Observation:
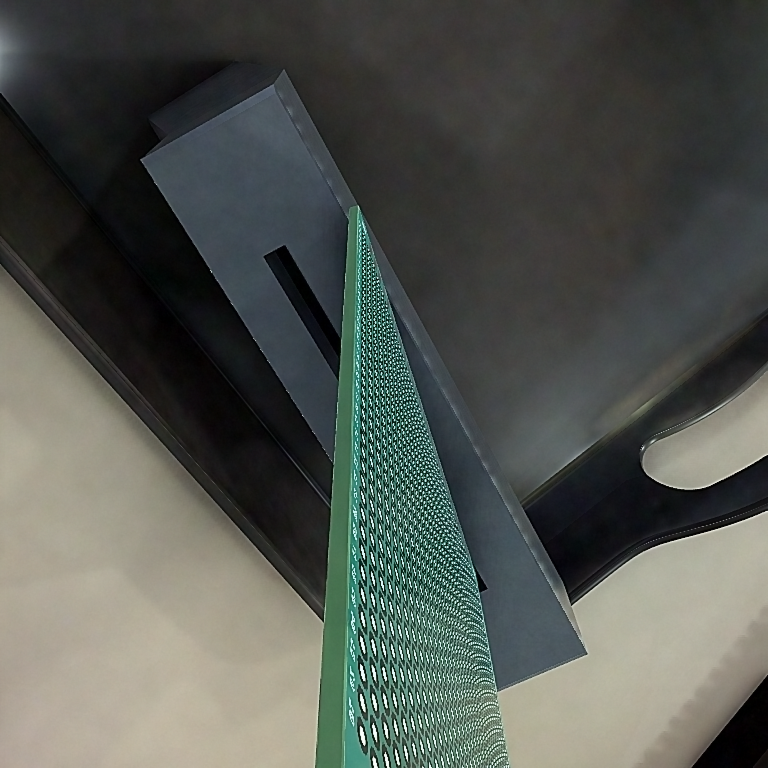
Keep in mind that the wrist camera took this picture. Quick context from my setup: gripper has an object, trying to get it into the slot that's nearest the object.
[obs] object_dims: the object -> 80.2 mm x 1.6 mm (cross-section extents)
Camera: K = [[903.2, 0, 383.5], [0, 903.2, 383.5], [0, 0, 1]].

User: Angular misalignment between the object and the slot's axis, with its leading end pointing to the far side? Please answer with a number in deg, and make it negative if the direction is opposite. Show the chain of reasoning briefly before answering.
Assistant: Leading end at (418, 408)
50 mm back along its center line: (438, 573)
If it were straight, that would be at (444, 569)
The difference has a component of 3.0 px to the far side
At about 6.01 px/mm, that's 3.0 / 6.01 = 0.5 mm
Its tail end leans asin(0.5 / 50) = 1° that way, so its leading end points to the near side
Final answer: -1
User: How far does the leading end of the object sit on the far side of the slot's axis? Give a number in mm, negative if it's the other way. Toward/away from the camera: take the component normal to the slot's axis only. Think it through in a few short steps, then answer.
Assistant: Leading end at (418, 408), slot at (385, 437)
Gap along the axis ≈ 0.4 mm
Pushed straight in, it lands at (418, 408)
Its miss has a component of 25.7 px to the near side
Scale that way ≈ 4.73 px/mm
Offset = 25.7 / 4.73 = 5.4 mm
Final answer: -5.4
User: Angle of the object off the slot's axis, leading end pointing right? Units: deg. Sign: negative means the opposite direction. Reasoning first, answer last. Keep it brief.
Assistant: Leading end at (418, 408)
50 mm back along its center line: (438, 573)
If it were straight, that would be at (444, 569)
The difference has a component of 5.7 px left
At about 7.33 px/mm, that's 5.7 / 7.33 = 0.8 mm
Its tail end leans asin(0.8 / 50) = 1° that way, so its leading end points right
Final answer: 1
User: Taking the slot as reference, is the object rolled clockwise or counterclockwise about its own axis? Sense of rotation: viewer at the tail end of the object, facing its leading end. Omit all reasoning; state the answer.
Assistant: Clockwise
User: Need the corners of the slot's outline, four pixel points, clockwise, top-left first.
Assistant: (263, 256), (284, 244), (487, 589), (468, 597)
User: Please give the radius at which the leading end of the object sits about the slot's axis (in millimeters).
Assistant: 8.7
